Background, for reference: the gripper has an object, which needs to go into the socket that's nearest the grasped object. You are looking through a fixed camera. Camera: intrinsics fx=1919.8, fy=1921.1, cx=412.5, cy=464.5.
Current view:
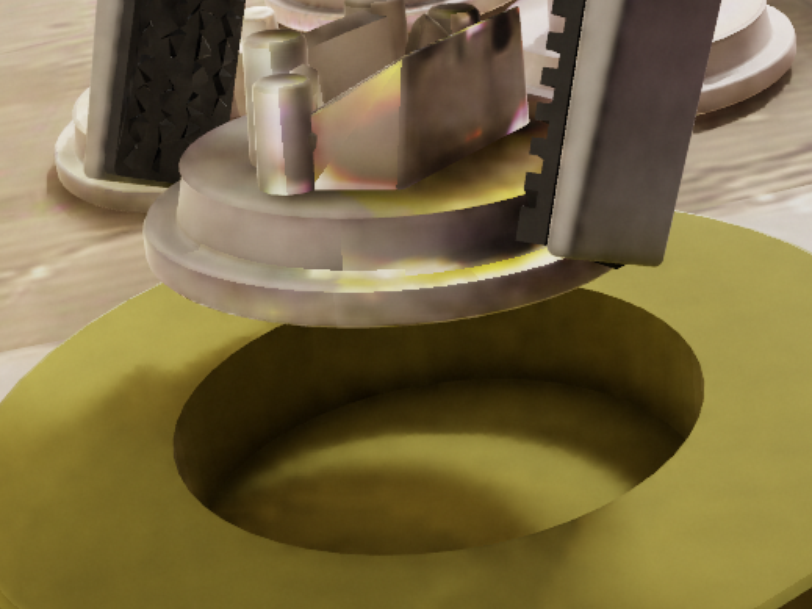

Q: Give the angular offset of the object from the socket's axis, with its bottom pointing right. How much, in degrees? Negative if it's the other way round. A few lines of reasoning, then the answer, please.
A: Bottom at x=397, y=232
20 mm back along its center line: x=387, y=86
If it were straight, that would be at x=376, y=91
The difference has a component of 10.7 px right
At about 7.73 px/mm, that's 10.7 / 7.73 = 1.4 mm
Its tail end leans asin(1.4 / 20) = 4° that way, so its bottom points left
Final answer: -4
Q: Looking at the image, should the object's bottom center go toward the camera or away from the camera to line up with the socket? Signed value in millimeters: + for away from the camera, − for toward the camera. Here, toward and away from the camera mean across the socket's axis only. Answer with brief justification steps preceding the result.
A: Bottom at x=397, y=232, socket at x=435, y=401
Gap along the axis ≈ 19.6 mm
Pushed straight in, it lands at x=416, y=359
Its miss has a component of 44.4 px away from the camera
Scale that way ≈ 3.56 px/mm
Offset = 44.4 / 3.56 = 12.5 mm
Final answer: -12.5
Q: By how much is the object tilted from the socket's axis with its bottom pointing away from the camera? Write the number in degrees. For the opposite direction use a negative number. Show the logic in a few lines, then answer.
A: If it were straight, the object would be seen about 65° from end-on
It's seen about 70° from end-on
Its tail end leans 70 - 65 = 5° away from the camera, so its bottom points toward the camera
Final answer: -5
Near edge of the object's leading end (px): x=412, y=328
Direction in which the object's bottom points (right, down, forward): [0.07, 0.89, 0.45]
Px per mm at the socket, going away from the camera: 3.7
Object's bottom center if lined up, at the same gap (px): x=417, y=270
